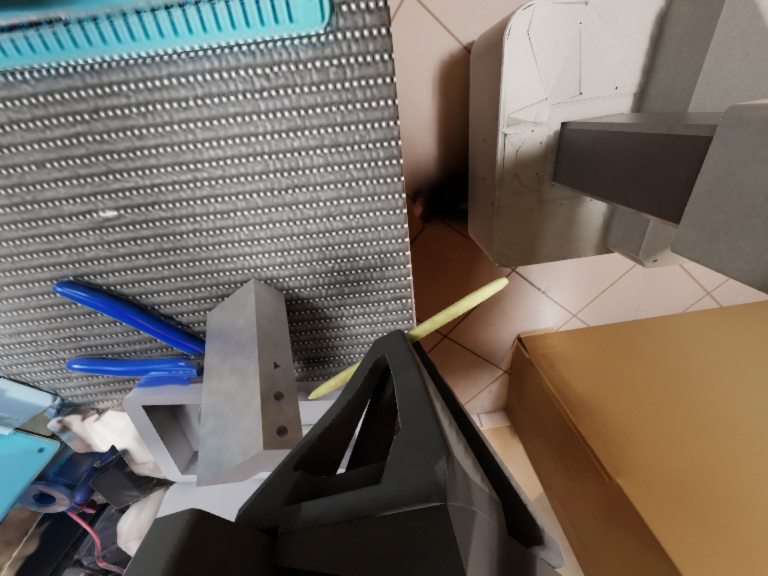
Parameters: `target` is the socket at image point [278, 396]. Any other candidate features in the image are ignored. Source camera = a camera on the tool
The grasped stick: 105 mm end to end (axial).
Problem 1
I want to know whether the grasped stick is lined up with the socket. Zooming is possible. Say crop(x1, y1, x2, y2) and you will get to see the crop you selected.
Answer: crop(260, 340, 370, 450)
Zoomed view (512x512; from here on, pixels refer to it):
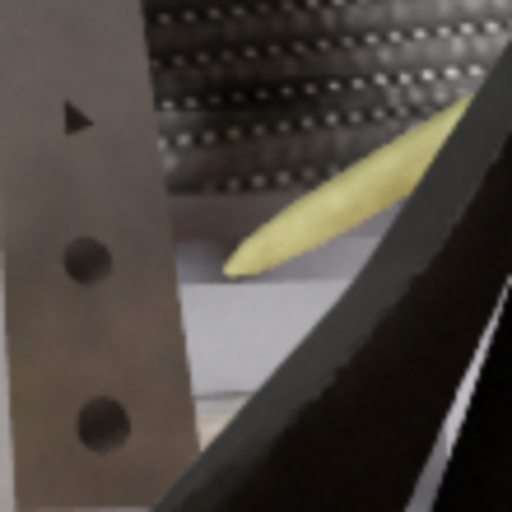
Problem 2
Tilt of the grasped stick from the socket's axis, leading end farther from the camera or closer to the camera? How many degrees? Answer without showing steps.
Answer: 0°
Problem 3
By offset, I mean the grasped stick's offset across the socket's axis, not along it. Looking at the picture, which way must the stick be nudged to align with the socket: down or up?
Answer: Up
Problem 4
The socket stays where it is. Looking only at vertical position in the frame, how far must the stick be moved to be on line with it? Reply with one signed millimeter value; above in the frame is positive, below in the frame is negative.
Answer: +8.4 mm
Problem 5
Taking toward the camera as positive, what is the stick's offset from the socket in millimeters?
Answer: 2.8 mm
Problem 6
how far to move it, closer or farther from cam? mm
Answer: farther, 2.8 mm
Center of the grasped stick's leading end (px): (229, 270)
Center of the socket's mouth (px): (88, 261)
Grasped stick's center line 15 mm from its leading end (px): (338, 204)
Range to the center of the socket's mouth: 16.9 cm
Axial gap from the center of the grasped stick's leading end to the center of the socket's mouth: 17.7 mm
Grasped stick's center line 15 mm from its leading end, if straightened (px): (339, 206)
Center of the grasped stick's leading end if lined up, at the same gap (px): (206, 189)
